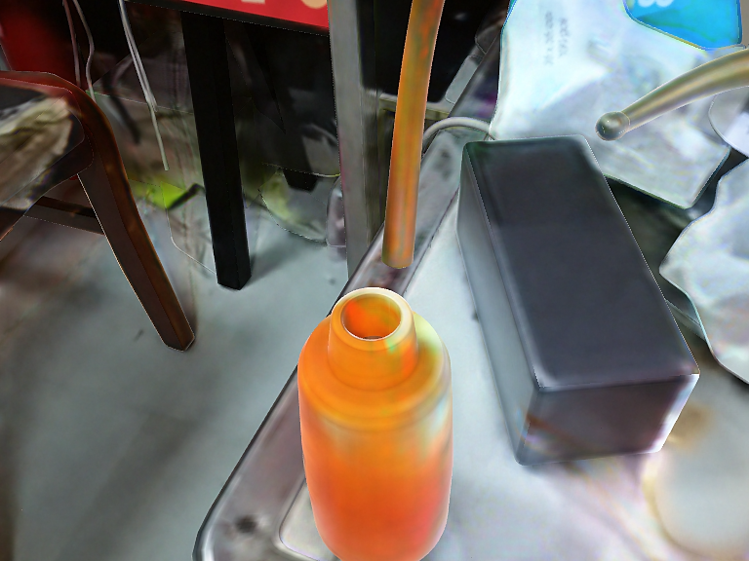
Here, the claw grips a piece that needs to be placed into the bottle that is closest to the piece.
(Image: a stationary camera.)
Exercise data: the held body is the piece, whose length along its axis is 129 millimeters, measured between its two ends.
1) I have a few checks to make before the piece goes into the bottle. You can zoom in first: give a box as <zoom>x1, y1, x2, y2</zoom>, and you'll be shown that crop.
<zoom>210, 40, 590, 420</zoom>
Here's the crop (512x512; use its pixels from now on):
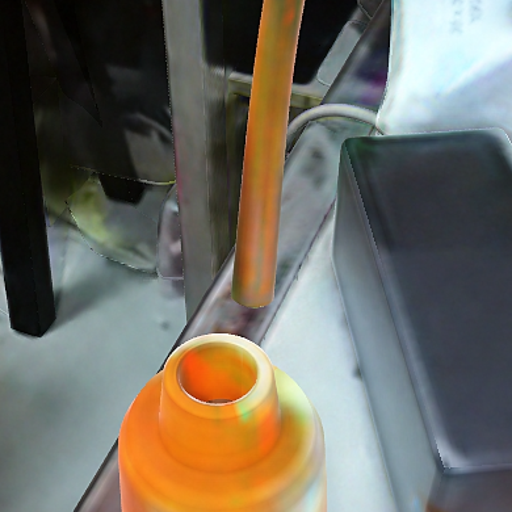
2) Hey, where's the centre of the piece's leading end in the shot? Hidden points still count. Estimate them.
[250, 301]
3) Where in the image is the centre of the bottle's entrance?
[218, 372]
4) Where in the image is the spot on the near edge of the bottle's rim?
[218, 403]
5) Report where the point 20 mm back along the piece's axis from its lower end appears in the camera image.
[270, 187]
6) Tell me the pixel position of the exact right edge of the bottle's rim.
[258, 371]
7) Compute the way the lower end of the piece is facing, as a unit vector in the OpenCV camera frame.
[-0.13, 0.83, 0.54]
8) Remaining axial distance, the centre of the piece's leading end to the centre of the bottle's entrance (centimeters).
2.53 cm
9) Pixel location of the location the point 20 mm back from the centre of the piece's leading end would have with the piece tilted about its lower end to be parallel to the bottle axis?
[249, 202]
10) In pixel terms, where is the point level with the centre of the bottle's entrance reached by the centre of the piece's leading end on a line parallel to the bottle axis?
[252, 402]
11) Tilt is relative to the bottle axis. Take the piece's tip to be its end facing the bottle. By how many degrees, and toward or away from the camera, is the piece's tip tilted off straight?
13 degrees, toward the camera.
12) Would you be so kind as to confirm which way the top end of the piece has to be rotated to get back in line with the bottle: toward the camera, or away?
Toward
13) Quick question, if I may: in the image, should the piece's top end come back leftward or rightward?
It should come back 9° leftward.
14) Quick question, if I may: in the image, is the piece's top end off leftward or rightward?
It is off 9° rightward.
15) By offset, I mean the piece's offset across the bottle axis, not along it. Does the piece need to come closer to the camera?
No.
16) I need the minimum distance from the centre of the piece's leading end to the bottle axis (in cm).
0.94
